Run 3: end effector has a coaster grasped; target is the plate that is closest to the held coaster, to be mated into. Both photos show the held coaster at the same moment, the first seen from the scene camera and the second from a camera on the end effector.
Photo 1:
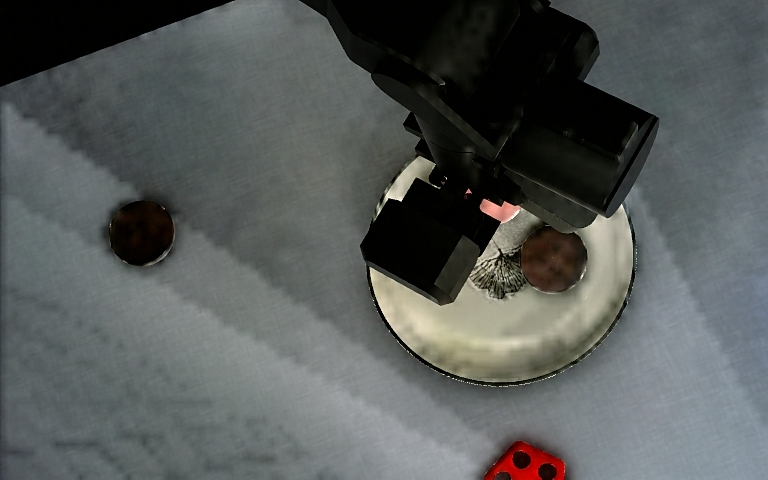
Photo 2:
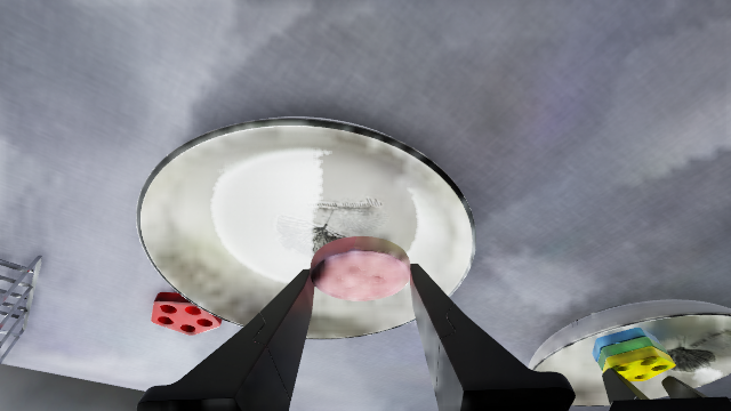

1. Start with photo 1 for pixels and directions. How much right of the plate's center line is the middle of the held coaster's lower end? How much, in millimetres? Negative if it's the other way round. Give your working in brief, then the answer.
Leading end at [490, 191], plate at [499, 253]
Gap along the axis ≈ 21.1 mm
Pushed straight in, it lands at [490, 199]
Its miss has a component of 7.9 px left
Scale that way ≈ 1.51 px/mm
Offset = 7.9 / 1.51 = 5.2 mm
=> -5.2
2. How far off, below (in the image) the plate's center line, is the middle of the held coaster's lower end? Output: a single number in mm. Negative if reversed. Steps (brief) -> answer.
Leading end at [490, 191], plate at [499, 253]
Gap along the axis ≈ 21.1 mm
Pushed straight in, it lands at [490, 199]
Its miss has a component of 53.7 px up in the image
Scale that way ≈ 1.46 px/mm
Offset = 53.7 / 1.46 = 36.8 mm
=> -36.8
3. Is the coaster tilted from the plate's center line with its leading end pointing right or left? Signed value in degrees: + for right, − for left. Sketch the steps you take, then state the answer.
Leading end at [490, 191]
10 mm back along its center line: [491, 188]
If it were straight, that would be at [490, 187]
The difference has a component of 1.2 px right
At about 1.55 px/mm, that's 1.2 / 1.55 = 0.8 mm
Its rear end leans asin(0.8 / 10) = 5° that way, so its leading end points left
=> -5
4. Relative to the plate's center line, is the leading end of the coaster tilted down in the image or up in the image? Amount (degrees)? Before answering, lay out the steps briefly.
Leading end at [490, 191]
10 mm back along its center line: [491, 188]
If it were straight, that would be at [490, 187]
The difference has a component of 0.9 px down in the image
At about 1.49 px/mm, that's 0.9 / 1.49 = 0.6 mm
Its rear end leans asin(0.6 / 10) = 3° that way, so its leading end points up in the image
=> 3 degrees up
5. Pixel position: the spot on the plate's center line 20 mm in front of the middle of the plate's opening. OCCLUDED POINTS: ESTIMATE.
[499, 246]
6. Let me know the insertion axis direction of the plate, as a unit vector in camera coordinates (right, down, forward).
[0.08, 0.23, 0.97]
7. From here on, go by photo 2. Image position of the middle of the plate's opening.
[312, 263]
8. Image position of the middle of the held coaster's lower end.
[360, 264]
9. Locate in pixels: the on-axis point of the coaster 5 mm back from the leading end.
[360, 273]
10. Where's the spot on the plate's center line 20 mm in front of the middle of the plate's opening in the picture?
[308, 294]
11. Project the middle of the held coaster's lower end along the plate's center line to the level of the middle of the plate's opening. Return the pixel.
[360, 230]
